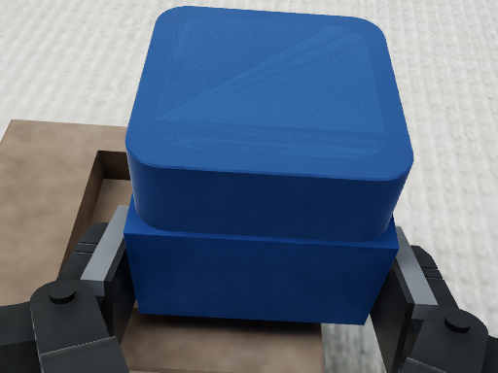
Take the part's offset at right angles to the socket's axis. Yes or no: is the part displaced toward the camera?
Yes
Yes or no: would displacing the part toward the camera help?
No
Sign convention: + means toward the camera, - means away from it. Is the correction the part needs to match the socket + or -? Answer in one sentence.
The correction is -.
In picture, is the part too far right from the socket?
Yes
